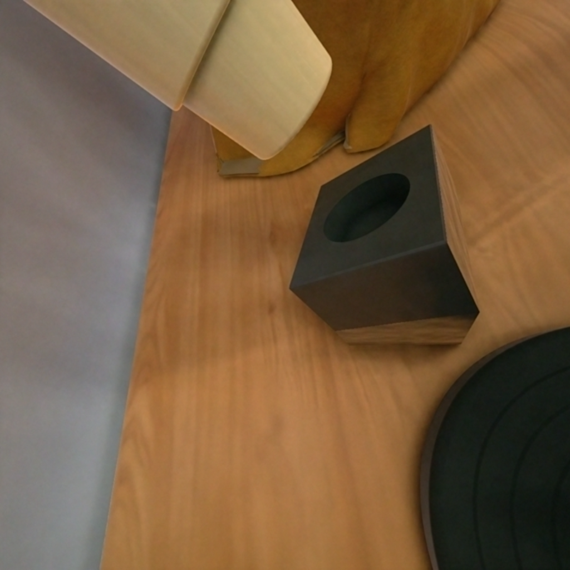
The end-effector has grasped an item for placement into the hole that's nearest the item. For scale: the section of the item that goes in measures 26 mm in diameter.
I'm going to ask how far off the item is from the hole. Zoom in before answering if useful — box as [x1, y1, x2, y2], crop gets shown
[120, 0, 470, 350]
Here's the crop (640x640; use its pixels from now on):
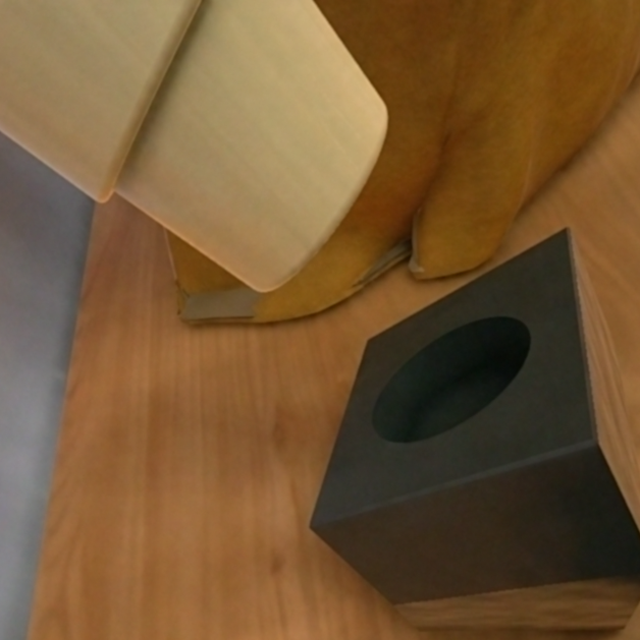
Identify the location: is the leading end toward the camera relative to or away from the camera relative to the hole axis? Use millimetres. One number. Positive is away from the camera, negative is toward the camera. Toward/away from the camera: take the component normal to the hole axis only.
-1.5
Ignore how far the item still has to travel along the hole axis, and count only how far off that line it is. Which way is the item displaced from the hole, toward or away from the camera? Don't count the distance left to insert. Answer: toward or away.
toward
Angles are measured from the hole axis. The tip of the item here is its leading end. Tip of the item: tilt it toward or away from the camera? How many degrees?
Toward, 7°
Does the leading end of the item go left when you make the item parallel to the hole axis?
yes
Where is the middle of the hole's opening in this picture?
(443, 378)
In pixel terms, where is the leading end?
(317, 208)
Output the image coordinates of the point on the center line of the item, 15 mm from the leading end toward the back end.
(218, 110)
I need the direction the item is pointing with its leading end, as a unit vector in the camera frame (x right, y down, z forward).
[0.76, 0.39, 0.53]
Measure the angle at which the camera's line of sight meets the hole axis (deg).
61°
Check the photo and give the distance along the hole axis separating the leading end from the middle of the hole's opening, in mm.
31.9 mm
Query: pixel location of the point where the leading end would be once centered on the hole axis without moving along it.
(325, 198)
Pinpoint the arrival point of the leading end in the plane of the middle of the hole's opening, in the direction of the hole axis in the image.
(437, 387)
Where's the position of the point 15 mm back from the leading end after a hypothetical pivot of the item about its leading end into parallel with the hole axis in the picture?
(235, 86)
